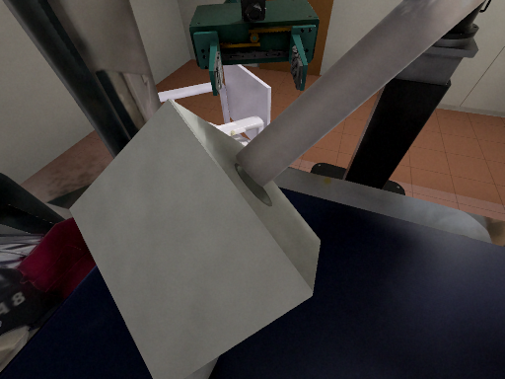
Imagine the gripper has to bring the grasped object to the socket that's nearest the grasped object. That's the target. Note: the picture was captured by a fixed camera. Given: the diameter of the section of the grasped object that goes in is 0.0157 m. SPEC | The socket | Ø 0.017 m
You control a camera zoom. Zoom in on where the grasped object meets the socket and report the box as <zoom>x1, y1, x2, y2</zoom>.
<zoom>170, 60, 380, 270</zoom>
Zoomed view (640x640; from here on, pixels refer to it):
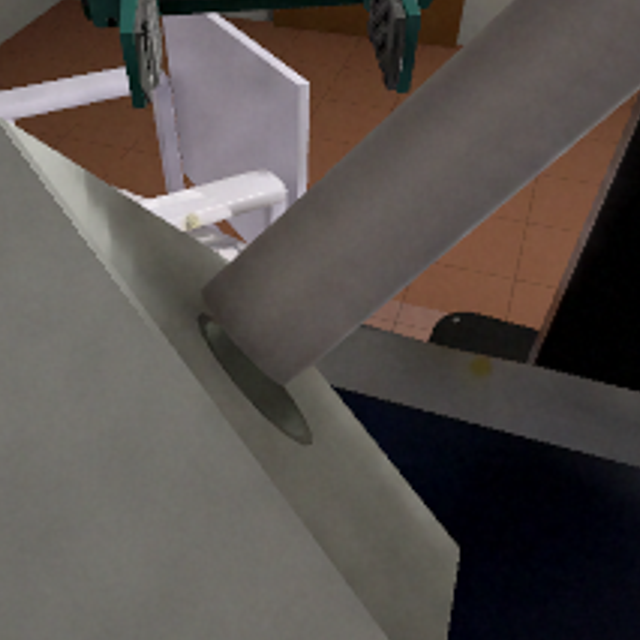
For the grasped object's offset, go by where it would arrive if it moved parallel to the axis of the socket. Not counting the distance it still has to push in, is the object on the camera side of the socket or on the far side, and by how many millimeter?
On the far side, 4 mm.
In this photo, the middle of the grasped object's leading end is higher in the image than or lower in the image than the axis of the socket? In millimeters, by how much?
higher, 5 mm
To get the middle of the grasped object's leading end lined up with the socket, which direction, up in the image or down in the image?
down
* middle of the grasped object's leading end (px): (245, 336)
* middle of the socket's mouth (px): (256, 378)
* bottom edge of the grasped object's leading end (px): (288, 385)
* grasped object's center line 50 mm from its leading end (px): (595, 27)
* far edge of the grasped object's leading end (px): (254, 331)
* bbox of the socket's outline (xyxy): [206, 321, 304, 435]
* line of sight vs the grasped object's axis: 80°
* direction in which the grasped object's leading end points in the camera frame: [-0.74, 0.63, 0.22]
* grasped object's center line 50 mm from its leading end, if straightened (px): (598, 26)
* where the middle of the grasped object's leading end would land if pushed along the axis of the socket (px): (236, 344)
